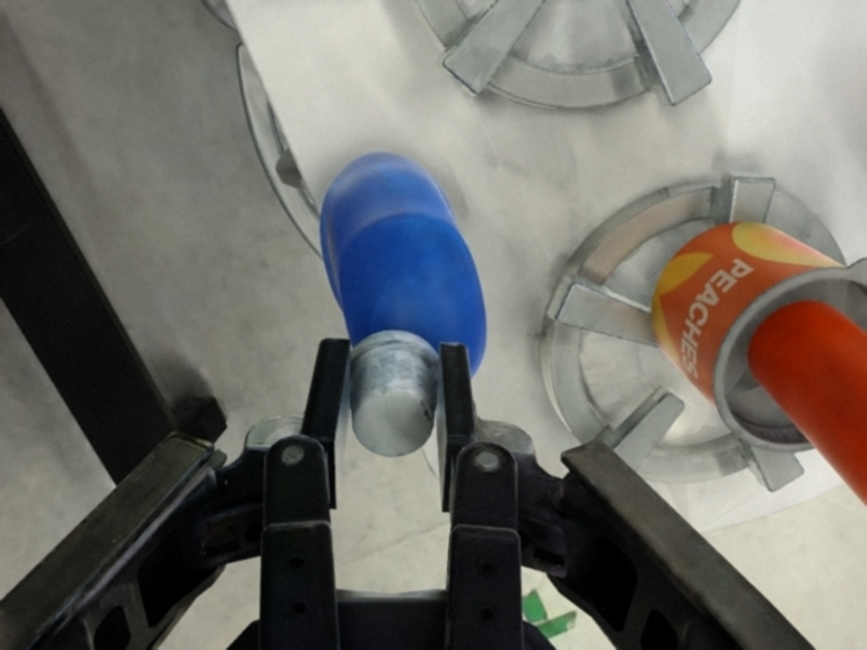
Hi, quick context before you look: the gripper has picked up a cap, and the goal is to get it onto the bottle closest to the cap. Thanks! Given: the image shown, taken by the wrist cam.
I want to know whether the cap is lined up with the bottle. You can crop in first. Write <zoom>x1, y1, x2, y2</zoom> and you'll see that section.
<zoom>280, 290, 510, 520</zoom>
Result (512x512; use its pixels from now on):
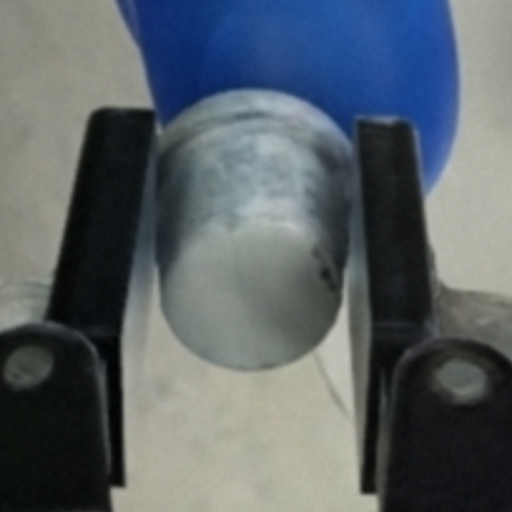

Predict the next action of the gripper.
Tilt the cap's rear end 7° right and 4° towards the camera, pivoting on its leading end. Move the cap 1.0 cm right and 0.2 cm towards the camera. Then slide it straight on.
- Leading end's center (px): (252, 186)
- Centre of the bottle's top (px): (324, 129)
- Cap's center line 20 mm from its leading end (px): (251, 276)
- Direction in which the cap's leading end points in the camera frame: [-0.04, -0.42, 0.91]
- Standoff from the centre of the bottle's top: 0.5 cm
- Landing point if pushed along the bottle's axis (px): (248, 170)
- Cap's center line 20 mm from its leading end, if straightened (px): (268, 259)
